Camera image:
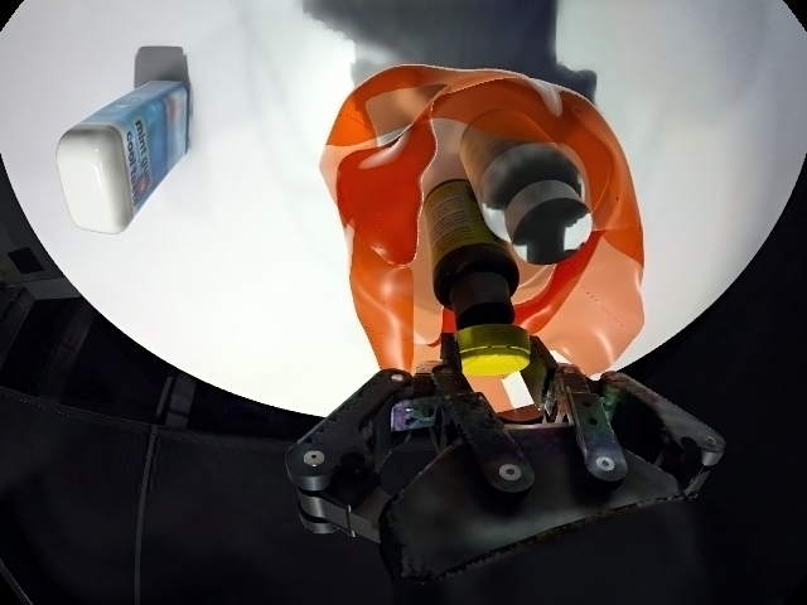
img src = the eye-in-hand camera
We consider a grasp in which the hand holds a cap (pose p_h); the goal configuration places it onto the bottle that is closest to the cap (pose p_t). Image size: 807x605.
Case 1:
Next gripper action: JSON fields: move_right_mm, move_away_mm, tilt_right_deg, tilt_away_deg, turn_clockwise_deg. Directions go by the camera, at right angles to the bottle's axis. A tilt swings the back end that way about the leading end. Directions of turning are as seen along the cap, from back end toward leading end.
{"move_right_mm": -0.2, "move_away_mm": -2.4, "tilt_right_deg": 9, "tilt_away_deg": -13, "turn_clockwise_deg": 0}
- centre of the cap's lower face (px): (490, 338)
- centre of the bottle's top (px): (485, 321)
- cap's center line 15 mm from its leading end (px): (491, 367)
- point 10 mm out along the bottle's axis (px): (489, 337)
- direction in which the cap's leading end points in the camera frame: [0.05, -0.90, 0.43]
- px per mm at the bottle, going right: 1.9
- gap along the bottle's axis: 8.9 mm
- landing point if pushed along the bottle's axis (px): (486, 324)
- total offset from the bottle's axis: 2.4 mm
